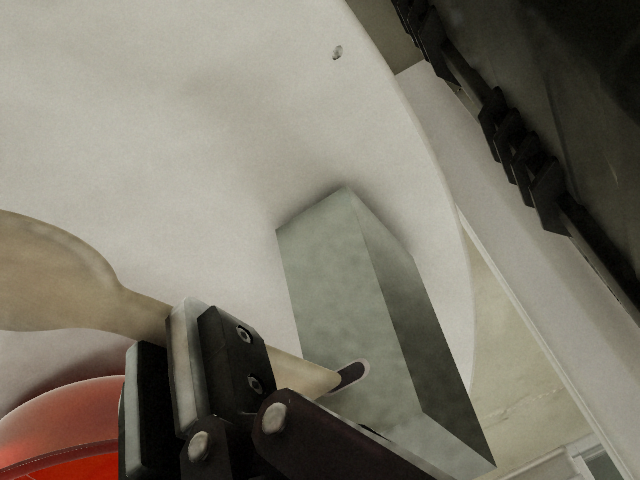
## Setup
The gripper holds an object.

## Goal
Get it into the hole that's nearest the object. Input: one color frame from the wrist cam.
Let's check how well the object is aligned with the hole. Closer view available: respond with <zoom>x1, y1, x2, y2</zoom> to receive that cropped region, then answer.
<zoom>270, 320, 400, 450</zoom>
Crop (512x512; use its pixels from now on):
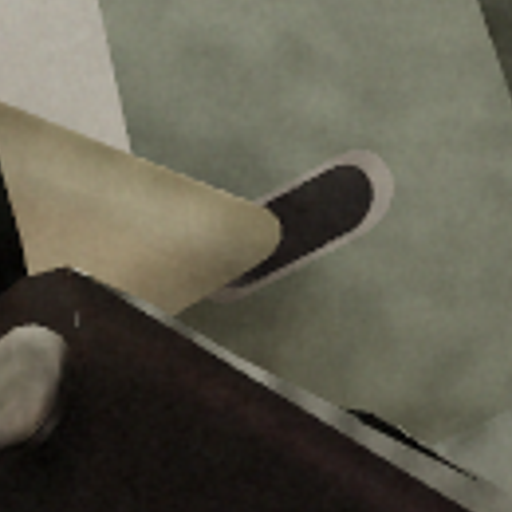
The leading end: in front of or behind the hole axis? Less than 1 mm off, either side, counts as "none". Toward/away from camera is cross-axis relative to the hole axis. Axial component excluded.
behind
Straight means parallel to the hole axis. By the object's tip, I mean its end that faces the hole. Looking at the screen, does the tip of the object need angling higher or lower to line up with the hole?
Lower
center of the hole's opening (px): [290, 226]
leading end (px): [216, 267]
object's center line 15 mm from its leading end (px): [96, 223]
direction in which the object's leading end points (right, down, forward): [0.59, 0.37, 0.71]
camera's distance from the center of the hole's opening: 21.2 cm
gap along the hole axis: 1 mm
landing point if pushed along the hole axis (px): [223, 272]
